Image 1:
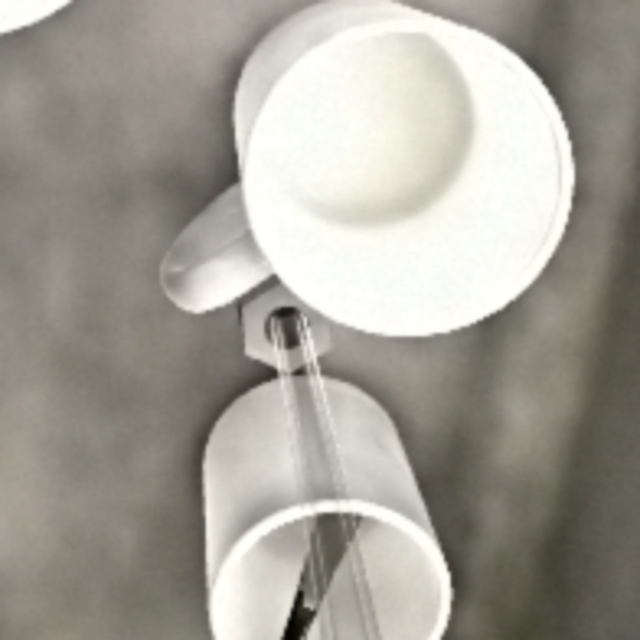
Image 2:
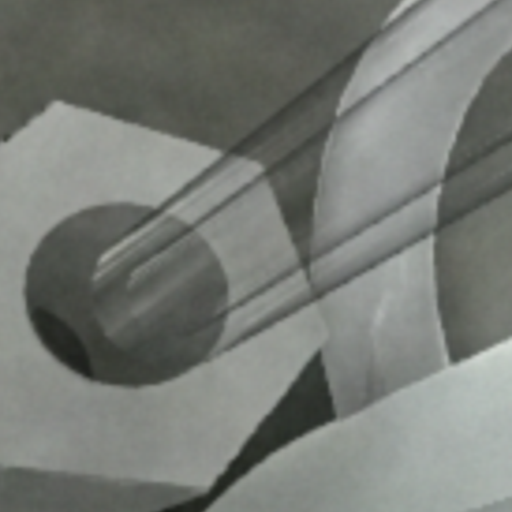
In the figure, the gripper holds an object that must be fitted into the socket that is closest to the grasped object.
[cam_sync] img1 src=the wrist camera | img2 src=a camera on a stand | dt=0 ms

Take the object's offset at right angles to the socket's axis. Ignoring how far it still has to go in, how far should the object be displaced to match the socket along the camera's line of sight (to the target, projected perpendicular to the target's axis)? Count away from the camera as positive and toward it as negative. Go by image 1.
+1.8 mm
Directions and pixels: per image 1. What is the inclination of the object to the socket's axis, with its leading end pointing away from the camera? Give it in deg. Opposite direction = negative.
0
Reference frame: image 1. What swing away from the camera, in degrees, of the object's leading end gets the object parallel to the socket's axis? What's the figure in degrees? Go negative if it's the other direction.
0
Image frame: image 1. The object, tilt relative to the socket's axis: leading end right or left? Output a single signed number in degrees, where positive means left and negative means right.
-1
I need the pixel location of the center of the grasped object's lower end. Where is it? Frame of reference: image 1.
(288, 324)
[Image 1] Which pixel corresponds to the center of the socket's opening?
(287, 328)
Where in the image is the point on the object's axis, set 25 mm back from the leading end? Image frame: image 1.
(295, 359)
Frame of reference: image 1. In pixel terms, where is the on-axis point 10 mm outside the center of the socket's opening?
(290, 340)
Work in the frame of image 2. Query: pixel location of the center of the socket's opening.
(132, 293)
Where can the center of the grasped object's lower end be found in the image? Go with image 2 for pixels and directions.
(173, 295)
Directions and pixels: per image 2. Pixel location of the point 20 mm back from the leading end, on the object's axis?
(319, 196)
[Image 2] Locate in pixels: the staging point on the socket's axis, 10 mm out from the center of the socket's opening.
(198, 249)
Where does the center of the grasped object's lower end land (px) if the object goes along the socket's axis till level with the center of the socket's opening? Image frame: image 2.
(161, 302)
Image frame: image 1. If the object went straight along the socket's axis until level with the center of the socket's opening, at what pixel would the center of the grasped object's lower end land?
(287, 321)
